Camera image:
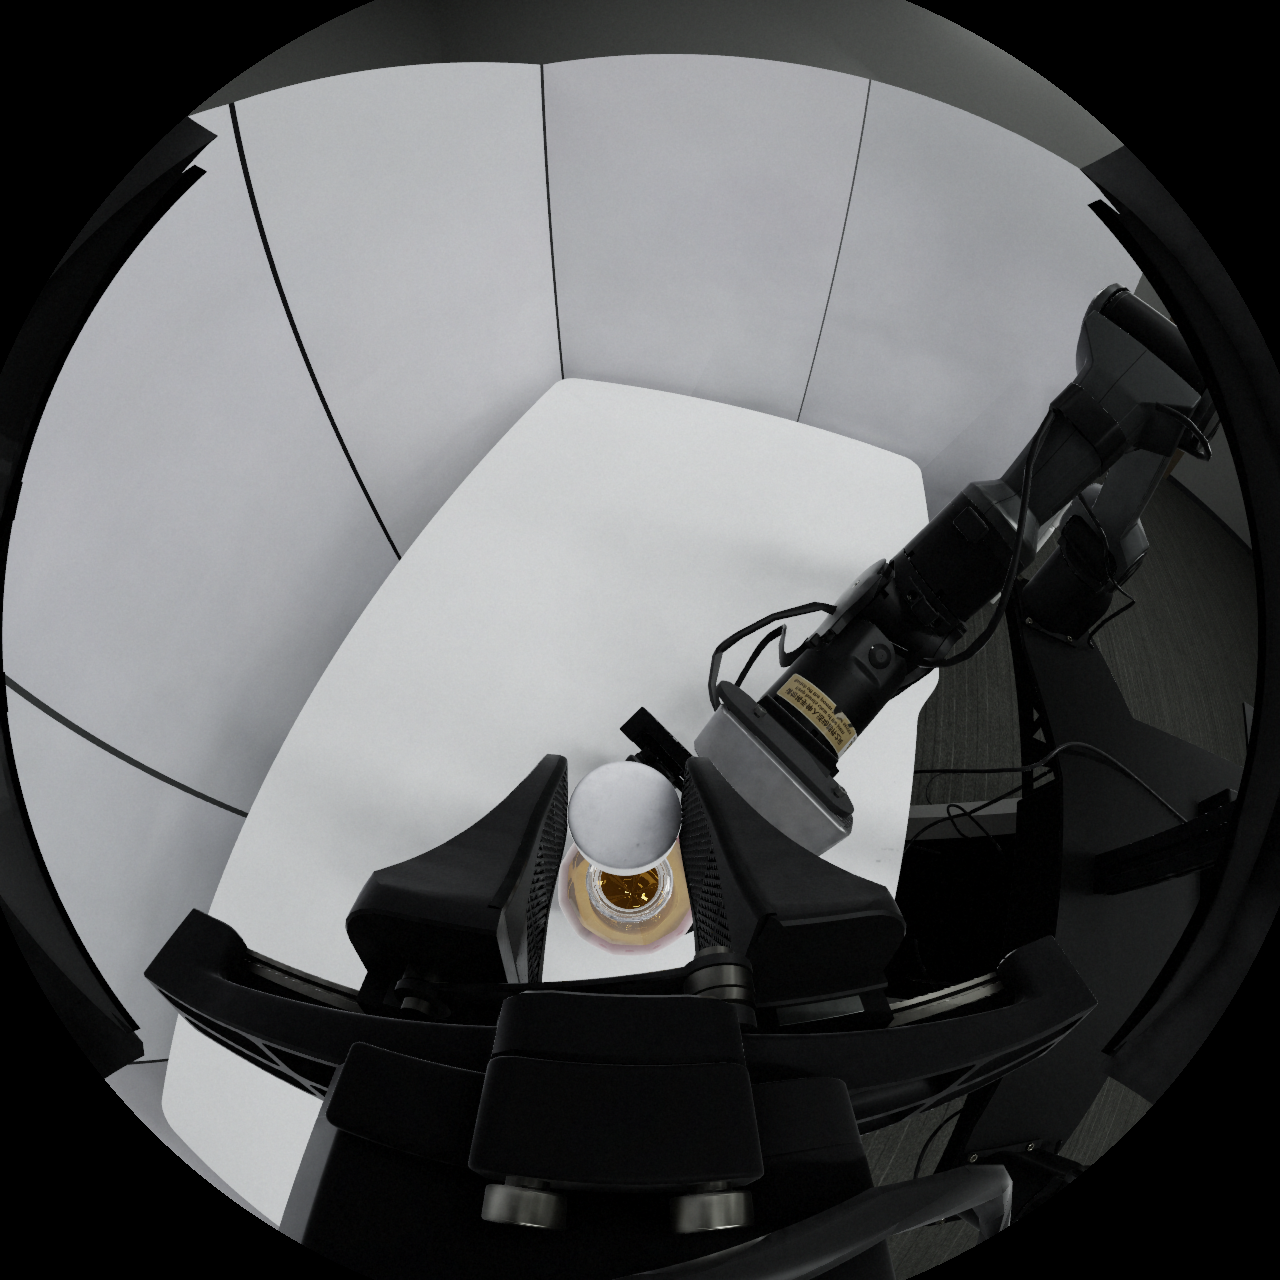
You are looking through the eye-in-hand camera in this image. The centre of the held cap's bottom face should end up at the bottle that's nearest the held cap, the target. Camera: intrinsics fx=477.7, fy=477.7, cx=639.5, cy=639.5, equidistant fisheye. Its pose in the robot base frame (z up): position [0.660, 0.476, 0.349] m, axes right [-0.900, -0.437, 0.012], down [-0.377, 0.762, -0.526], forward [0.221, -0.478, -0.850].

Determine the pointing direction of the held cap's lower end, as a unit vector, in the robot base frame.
[-0.03, 0.08, -1.00]
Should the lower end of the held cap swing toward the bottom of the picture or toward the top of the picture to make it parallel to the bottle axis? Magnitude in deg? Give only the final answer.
Up, 5°
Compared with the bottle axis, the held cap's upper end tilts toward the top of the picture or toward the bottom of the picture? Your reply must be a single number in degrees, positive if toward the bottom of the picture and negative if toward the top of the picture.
-5
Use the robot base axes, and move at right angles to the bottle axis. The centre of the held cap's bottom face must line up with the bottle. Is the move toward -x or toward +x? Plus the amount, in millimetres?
-x, 7.2 mm
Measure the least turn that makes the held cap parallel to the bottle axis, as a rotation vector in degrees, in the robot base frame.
[-5, -2, 0]
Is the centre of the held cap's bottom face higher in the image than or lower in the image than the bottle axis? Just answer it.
Higher
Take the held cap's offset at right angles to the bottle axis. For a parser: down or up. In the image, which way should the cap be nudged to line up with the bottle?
down
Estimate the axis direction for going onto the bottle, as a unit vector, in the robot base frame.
[0.00, 0.00, -1.00]
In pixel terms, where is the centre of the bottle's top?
(628, 879)
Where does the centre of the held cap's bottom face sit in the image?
(624, 824)
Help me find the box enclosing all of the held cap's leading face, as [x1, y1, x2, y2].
[571, 775, 677, 875]
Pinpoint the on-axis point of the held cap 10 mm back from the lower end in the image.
(624, 814)
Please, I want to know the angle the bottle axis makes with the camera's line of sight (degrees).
3°
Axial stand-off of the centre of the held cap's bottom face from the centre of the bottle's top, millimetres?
Unclear from nearly end-on: roughly 19 to 36 mm. A look from the side would help.
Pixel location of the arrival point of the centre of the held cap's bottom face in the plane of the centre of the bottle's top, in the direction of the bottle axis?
(626, 834)
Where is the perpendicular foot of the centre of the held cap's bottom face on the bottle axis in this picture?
(627, 875)
